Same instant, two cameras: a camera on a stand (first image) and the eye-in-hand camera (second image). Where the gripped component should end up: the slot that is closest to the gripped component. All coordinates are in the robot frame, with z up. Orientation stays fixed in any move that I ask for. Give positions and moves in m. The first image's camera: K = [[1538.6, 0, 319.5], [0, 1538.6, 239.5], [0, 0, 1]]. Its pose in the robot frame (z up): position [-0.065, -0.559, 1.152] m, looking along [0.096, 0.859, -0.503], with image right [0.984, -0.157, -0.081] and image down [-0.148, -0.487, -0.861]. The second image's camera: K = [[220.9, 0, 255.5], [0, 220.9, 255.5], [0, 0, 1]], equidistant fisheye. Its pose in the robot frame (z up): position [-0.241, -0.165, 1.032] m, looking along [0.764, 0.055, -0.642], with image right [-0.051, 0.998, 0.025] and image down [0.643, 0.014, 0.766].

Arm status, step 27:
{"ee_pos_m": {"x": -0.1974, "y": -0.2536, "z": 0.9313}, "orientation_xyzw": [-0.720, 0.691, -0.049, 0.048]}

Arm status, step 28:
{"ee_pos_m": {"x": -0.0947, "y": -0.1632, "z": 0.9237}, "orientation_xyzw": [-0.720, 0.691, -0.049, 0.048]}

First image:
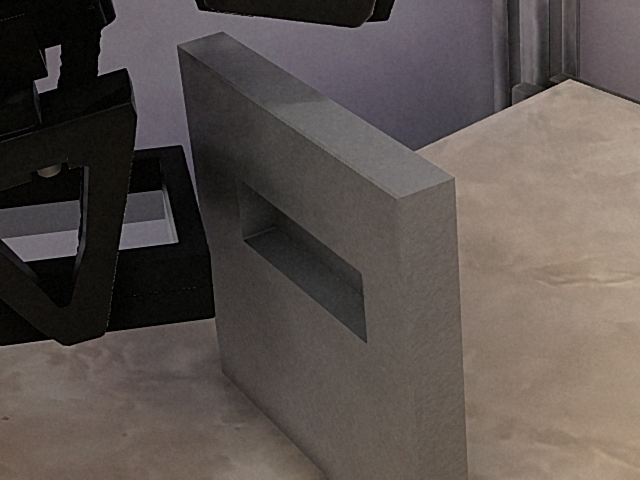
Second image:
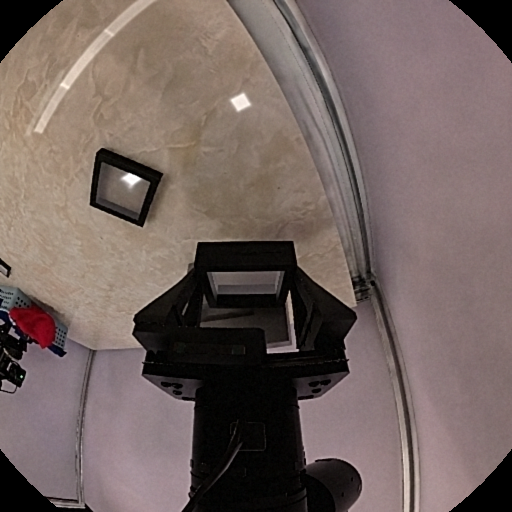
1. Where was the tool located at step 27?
{"x": -0.1974, "y": -0.2536, "z": 0.9313}
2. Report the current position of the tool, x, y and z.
{"x": -0.0947, "y": -0.1632, "z": 0.9237}
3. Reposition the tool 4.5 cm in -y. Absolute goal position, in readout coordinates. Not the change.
{"x": -0.0947, "y": -0.2082, "z": 0.9237}
